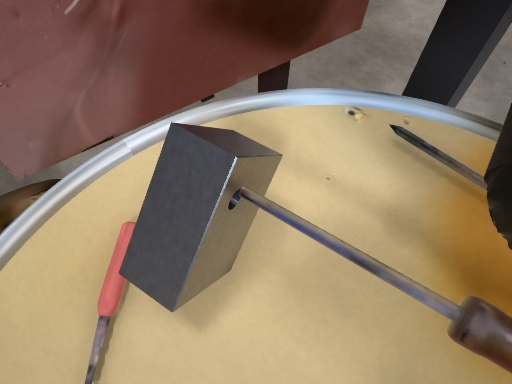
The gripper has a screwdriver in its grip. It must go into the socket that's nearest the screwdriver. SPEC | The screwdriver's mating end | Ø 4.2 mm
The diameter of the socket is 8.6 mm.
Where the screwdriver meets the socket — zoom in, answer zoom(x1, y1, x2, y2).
zoom(210, 140, 310, 240)
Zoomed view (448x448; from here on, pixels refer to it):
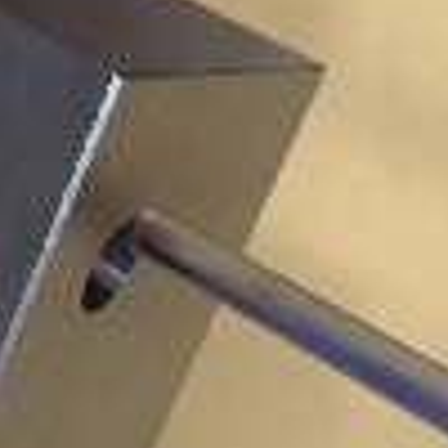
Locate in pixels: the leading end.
[144, 228]
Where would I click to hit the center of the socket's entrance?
[113, 265]
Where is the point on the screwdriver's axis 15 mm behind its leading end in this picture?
[309, 323]
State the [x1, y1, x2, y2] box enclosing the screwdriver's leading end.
[129, 205, 158, 250]
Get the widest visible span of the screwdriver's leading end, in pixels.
52
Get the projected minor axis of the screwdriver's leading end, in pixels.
17
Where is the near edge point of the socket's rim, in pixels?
[97, 257]
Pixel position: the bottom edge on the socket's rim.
[86, 313]
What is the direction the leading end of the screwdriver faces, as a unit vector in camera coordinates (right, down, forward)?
[-0.83, -0.47, 0.29]
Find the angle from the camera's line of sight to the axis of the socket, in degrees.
70.9
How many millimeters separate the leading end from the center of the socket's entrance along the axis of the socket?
2 mm
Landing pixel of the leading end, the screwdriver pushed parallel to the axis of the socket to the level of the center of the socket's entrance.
[126, 218]
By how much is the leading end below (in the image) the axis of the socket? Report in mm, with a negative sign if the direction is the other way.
-4
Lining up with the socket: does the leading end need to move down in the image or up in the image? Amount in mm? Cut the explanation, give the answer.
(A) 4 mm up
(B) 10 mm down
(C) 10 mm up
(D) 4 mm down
D
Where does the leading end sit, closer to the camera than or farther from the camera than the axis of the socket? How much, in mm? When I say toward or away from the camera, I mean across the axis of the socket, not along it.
3 mm closer
